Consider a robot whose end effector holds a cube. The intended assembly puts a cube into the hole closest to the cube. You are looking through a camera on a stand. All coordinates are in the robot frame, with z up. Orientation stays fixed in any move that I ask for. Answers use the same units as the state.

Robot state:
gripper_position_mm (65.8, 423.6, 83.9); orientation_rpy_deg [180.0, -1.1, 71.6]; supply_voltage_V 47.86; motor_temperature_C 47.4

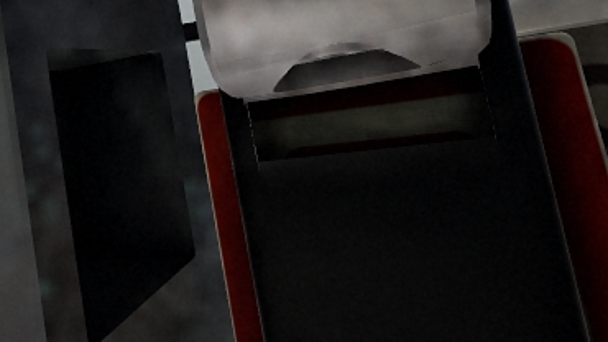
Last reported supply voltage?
47.86 V
